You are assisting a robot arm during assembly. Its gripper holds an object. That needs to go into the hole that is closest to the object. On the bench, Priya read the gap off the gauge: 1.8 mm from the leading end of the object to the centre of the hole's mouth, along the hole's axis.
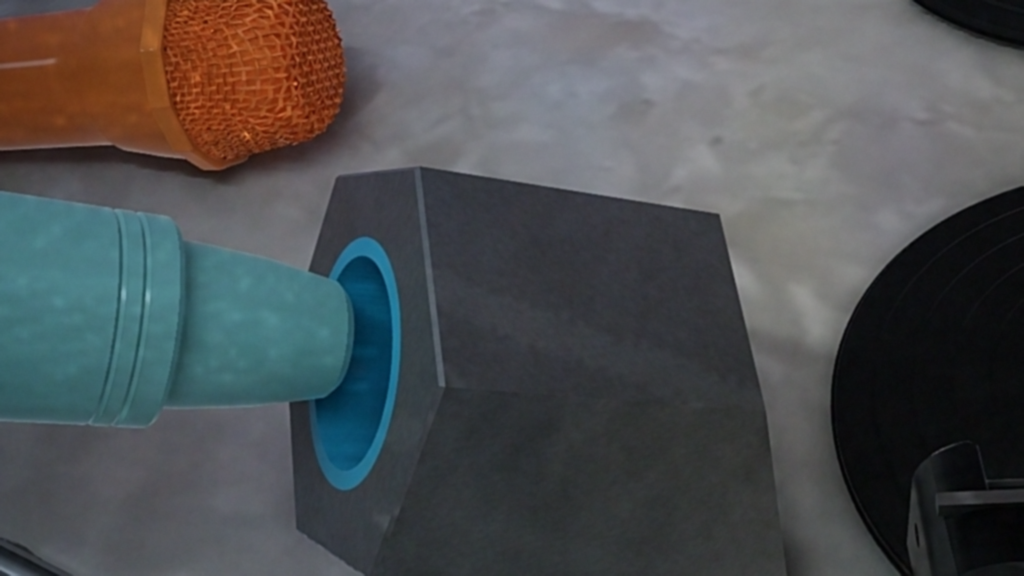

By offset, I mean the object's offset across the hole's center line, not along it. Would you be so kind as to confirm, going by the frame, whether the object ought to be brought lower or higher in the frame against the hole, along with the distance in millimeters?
Lower, 3.1 mm
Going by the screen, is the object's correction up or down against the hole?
The correction is down on the screen.
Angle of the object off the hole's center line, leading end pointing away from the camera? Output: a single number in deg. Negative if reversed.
0
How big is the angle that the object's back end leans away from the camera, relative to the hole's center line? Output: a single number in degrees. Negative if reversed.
0
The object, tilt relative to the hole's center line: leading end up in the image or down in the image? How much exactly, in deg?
Down, 1°
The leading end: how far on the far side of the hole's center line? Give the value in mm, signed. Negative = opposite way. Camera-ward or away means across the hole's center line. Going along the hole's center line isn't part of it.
2.2
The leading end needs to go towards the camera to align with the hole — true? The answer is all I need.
Yes
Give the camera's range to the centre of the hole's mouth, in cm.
19.4 cm
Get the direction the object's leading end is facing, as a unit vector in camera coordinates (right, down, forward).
[0.89, 0.11, 0.45]
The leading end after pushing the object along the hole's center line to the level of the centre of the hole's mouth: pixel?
x=347, y=340
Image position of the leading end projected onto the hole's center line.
x=339, y=361
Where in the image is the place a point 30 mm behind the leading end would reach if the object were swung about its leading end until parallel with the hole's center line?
x=129, y=321
